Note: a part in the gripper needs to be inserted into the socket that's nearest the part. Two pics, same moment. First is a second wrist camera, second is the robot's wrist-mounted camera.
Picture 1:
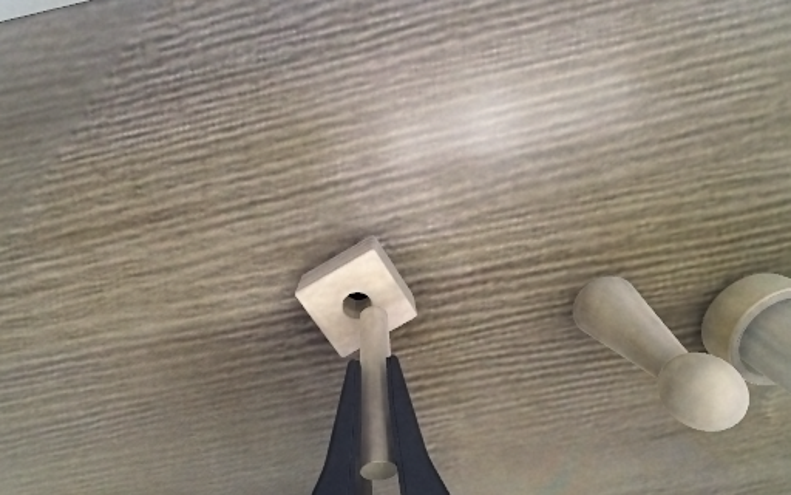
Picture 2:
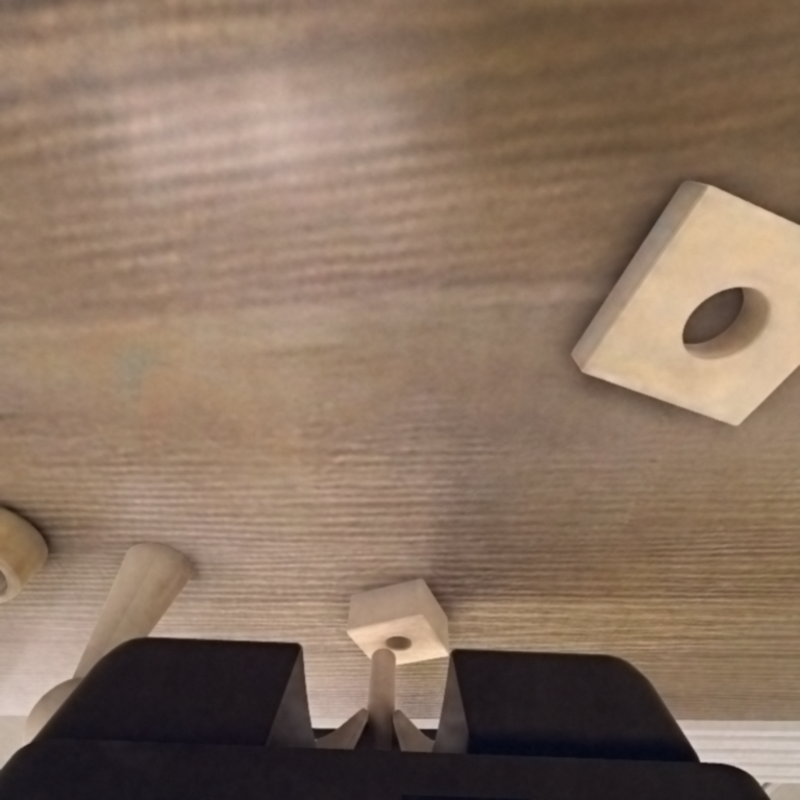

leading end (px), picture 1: (373, 315)
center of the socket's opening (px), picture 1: (357, 306)
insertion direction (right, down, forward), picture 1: [-0.06, -0.32, 0.95]
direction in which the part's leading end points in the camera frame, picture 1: [-0.07, -0.60, 0.79]
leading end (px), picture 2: (383, 657)
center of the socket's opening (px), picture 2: (398, 644)
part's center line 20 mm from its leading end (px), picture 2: (380, 710)
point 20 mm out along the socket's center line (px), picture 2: (396, 705)
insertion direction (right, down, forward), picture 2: [0.04, -0.55, 0.84]
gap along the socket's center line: 5 mm
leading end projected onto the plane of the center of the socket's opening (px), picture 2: (384, 642)
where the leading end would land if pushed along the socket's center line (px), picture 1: (373, 307)
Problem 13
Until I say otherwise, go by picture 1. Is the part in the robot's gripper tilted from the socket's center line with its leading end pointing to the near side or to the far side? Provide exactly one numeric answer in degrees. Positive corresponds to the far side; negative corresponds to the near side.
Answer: -18
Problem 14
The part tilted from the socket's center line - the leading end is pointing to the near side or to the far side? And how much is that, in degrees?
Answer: 18 degrees to the near side
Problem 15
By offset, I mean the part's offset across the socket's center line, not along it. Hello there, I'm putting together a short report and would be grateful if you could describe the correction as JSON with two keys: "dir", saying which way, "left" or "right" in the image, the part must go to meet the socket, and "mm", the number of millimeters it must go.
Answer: {"dir": "left", "mm": 5}
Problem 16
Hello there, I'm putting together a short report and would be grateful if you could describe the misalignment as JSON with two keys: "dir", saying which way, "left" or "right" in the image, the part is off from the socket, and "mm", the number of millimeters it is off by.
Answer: {"dir": "right", "mm": 5}
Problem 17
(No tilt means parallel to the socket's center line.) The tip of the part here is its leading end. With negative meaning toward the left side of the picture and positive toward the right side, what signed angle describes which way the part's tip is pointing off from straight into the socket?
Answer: -2°
